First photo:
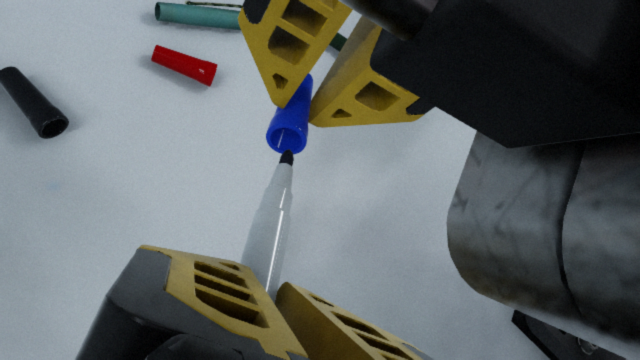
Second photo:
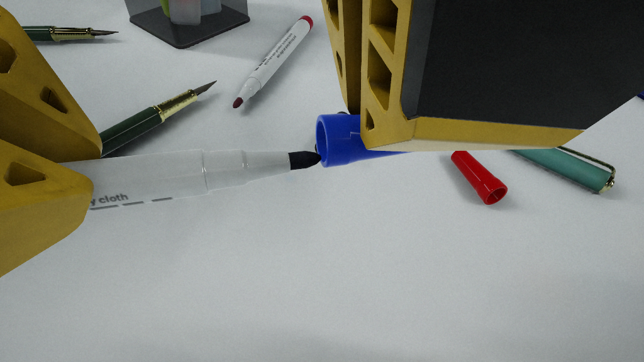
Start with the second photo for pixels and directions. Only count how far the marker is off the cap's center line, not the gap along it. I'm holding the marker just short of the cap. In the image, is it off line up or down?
down
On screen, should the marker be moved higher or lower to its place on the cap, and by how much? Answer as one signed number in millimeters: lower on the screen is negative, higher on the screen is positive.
+4.1 mm
